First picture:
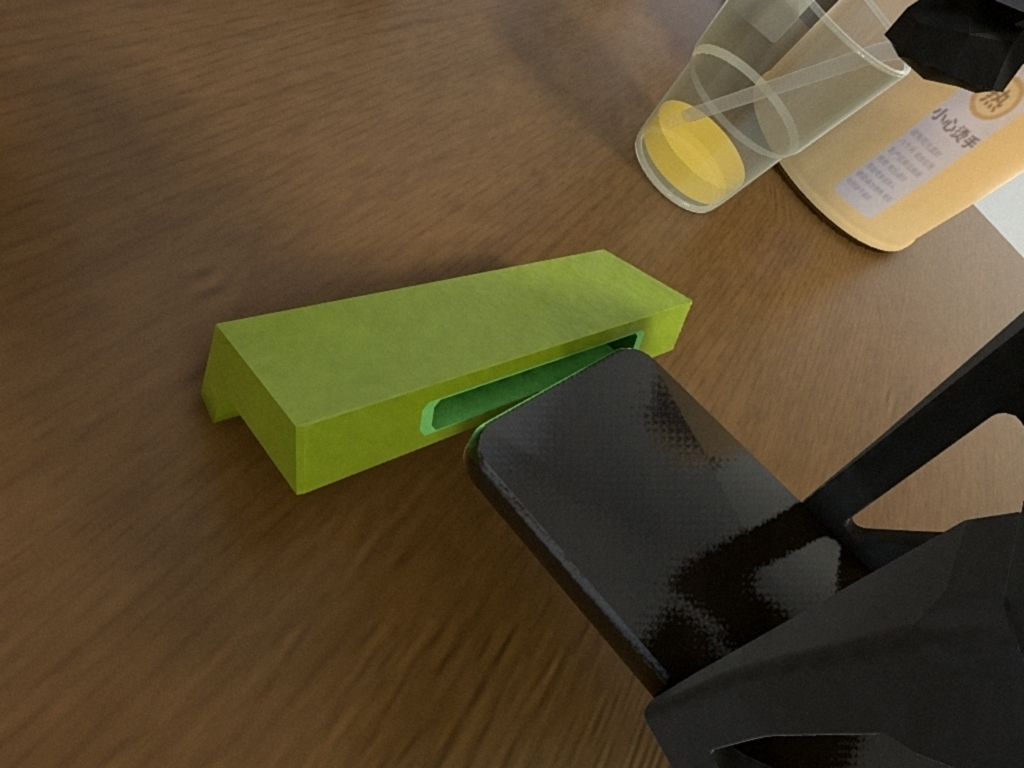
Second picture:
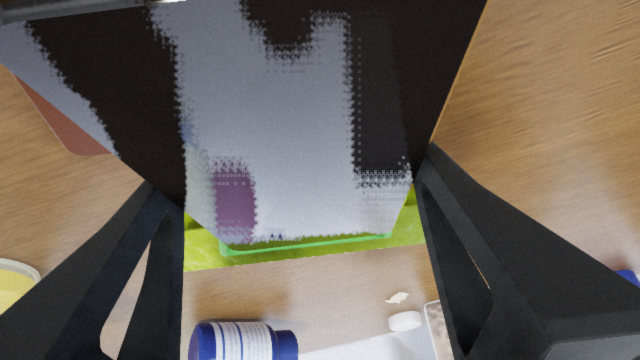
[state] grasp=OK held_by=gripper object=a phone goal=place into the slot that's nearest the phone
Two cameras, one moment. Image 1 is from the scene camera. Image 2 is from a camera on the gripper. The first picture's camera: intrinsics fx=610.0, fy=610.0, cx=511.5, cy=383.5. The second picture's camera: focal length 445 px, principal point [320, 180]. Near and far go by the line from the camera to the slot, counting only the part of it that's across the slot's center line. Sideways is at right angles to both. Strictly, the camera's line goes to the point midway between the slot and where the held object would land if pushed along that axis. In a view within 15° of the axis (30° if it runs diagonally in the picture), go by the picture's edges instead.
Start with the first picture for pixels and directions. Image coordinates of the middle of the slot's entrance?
[547, 375]
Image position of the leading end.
[553, 388]
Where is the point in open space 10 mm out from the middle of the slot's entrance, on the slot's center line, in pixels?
[574, 396]
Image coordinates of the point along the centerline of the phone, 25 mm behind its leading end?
[620, 459]
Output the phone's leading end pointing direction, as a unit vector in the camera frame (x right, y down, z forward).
[-0.65, -0.71, 0.28]
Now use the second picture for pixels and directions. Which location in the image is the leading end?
[312, 234]
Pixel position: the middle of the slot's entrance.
[307, 236]
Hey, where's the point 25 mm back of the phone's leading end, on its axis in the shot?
[307, 220]
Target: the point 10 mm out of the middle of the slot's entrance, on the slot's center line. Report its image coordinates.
[308, 237]
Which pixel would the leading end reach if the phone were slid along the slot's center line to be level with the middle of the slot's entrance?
[311, 234]
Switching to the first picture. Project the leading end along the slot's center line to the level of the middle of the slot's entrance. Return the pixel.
[542, 380]
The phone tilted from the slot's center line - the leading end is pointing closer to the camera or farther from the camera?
Closer
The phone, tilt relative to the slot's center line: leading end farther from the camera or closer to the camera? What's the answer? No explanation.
Closer
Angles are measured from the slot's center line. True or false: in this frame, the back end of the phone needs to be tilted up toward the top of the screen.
True
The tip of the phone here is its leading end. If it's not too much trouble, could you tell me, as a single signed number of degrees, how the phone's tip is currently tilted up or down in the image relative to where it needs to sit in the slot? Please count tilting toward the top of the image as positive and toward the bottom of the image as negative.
+8°
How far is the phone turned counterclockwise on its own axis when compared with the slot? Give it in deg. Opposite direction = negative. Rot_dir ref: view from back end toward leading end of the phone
0
